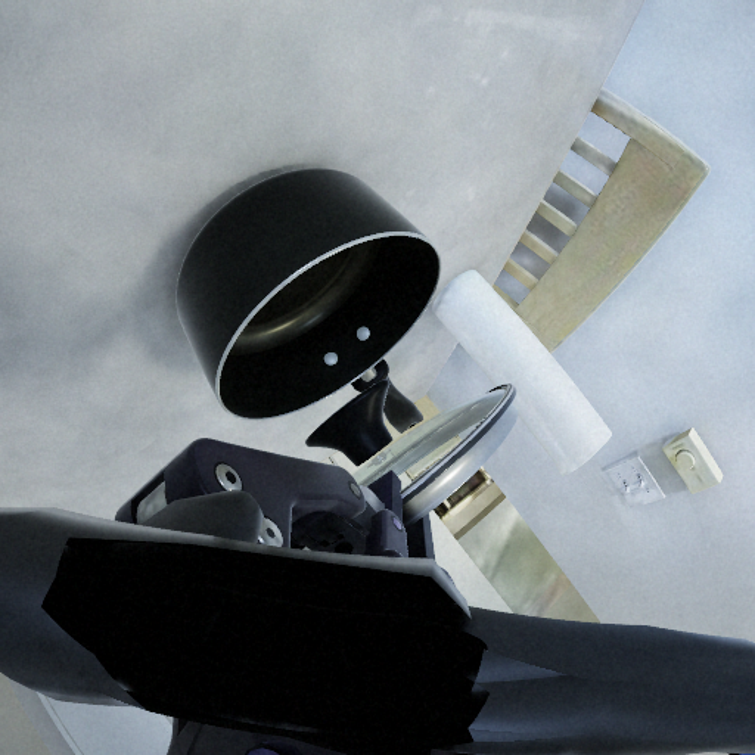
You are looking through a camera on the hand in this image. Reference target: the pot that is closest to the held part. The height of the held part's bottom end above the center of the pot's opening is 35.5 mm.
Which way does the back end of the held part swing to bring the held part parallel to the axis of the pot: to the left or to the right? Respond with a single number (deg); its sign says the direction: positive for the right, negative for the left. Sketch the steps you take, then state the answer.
Leading end at (341, 408)
50 mm back along its center line: (392, 476)
If it were straight, that would be at (391, 477)
The difference has a component of 0.7 px to the right
At about 1.75 px/mm, that's 0.7 / 1.75 = 0.4 mm
Its back end leans asin(0.4 / 50) = 0° that way
Answer: 0
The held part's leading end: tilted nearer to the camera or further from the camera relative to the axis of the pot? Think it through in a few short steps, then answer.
If it were straight, the held part would be seen about 74° from end-on
It's seen about 84° from end-on
Its back end leans 84 - 74 = 10° further from the camera, so its leading end points nearer to the camera
Answer: Nearer
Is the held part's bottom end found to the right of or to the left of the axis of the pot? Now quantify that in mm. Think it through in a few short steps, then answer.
Leading end at (341, 408), pot at (339, 340)
Gap along the axis ≈ 35.5 mm
Pushed straight in, it lands at (309, 362)
Its miss has a component of 37.4 px to the left
Scale that way ≈ 1.63 px/mm
Offset = 37.4 / 1.63 = 22.9 mm
Answer: 22.9 mm left
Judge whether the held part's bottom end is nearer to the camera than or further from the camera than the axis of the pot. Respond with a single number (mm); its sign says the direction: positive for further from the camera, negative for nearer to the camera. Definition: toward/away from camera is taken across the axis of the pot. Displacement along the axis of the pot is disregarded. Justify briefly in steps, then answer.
Leading end at (341, 408), pot at (339, 340)
Gap along the axis ≈ 35.5 mm
Pushed straight in, it lands at (309, 362)
Its miss has a component of 0.4 px further from the camera
Scale that way ≈ 0.68 px/mm
Offset = 0.4 / 0.68 = 0.6 mm
Answer: 0.6
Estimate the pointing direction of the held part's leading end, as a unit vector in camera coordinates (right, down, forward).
[-0.60, -0.79, 0.12]
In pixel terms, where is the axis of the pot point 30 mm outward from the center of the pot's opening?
(367, 377)
